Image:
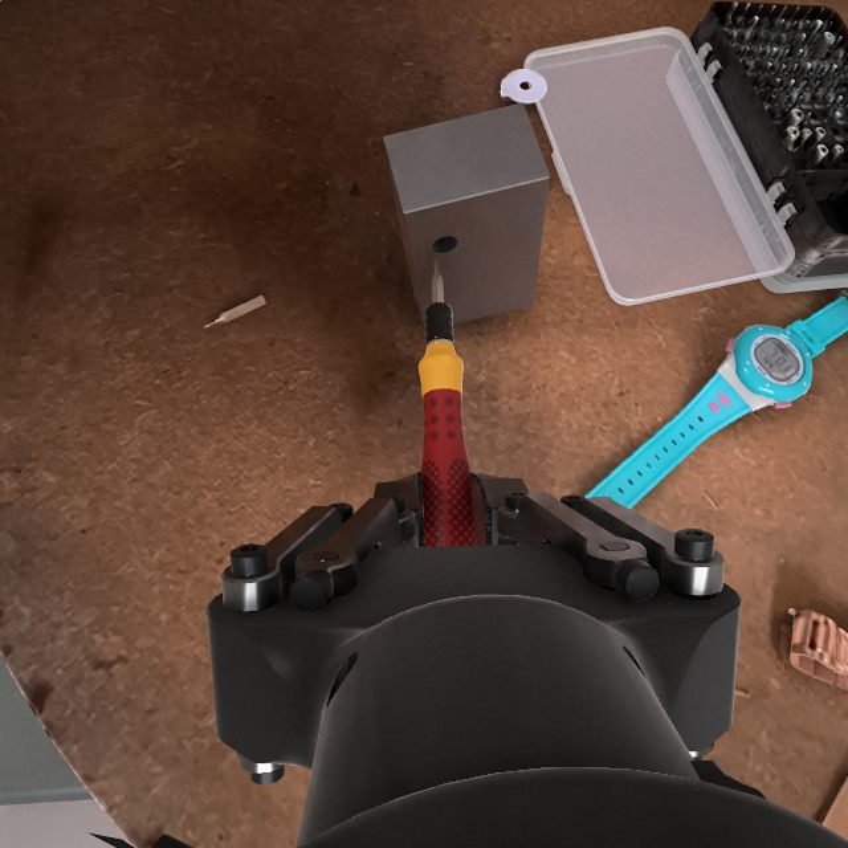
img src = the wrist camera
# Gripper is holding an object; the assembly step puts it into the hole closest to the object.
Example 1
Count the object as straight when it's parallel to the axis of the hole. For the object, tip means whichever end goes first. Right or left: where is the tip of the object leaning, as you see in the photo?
right
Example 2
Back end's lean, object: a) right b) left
b
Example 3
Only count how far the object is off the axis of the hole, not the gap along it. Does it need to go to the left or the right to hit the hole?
right
